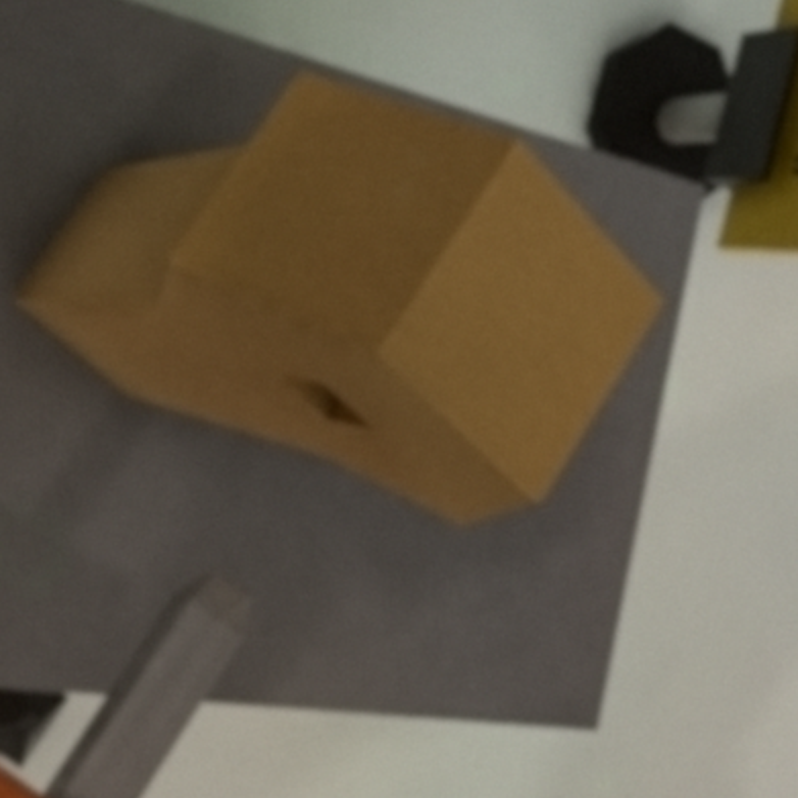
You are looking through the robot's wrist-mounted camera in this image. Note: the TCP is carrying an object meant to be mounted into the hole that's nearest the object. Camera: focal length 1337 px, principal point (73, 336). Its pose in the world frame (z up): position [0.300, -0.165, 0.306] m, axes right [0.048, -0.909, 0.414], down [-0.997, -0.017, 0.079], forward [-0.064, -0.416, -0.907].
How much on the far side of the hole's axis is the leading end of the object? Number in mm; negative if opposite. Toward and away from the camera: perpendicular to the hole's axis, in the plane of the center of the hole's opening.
0
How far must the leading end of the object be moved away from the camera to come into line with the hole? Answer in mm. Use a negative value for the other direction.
0
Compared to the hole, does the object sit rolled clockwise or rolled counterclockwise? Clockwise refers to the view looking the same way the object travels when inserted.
Counterclockwise
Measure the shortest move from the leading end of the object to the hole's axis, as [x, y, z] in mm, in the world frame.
[0.9, 1.3, -1.1]
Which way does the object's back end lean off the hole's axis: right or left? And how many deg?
0°
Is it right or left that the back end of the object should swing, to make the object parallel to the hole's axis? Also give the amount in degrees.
0°
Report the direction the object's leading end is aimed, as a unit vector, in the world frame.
[0.80, -0.60, -0.03]
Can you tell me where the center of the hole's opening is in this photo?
(325, 402)
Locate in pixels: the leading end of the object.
(227, 584)
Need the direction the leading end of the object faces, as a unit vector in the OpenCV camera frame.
[0.57, -0.79, 0.22]
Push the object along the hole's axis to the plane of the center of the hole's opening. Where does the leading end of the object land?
(341, 411)
